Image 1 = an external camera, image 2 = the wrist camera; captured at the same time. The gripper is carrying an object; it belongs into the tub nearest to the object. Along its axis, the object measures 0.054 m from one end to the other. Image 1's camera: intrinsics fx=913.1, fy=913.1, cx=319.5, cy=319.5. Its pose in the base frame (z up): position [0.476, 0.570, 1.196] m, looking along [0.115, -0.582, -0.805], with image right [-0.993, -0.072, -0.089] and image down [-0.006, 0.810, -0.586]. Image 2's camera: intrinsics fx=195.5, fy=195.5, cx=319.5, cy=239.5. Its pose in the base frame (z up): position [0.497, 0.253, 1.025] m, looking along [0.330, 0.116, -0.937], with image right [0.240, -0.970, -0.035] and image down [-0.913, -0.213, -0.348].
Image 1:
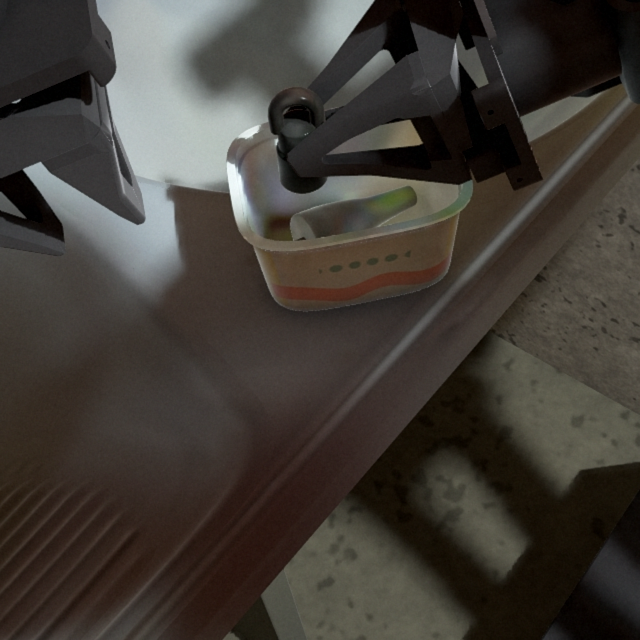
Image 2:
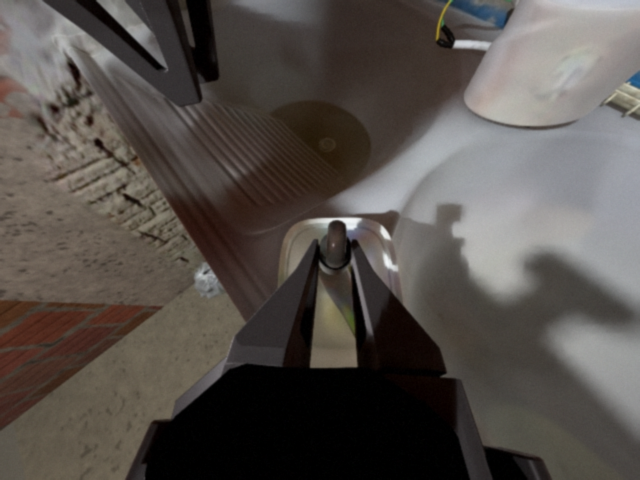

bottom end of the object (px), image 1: (303, 177)
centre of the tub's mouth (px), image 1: (346, 168)
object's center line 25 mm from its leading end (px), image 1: (299, 138)
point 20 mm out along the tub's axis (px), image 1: (343, 138)
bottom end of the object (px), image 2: (334, 259)
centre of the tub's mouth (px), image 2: (338, 288)
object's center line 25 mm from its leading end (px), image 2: (335, 250)
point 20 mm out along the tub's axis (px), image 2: (340, 285)
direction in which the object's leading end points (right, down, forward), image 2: [0.04, 0.33, 0.94]
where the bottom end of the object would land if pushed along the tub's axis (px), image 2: (334, 260)
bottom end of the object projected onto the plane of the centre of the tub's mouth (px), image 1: (304, 180)
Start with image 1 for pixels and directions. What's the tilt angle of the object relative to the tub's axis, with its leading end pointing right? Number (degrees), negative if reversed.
-0.9
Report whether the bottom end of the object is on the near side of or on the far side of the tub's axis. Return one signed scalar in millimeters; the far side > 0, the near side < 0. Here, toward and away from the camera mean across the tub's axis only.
-4.7
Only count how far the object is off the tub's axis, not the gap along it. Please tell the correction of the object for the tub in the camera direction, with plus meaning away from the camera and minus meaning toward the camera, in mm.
+4.7 mm
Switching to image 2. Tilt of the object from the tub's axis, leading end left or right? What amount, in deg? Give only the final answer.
0.3° right
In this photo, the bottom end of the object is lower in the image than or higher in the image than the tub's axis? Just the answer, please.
higher
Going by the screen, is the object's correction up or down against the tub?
The correction is down on the screen.
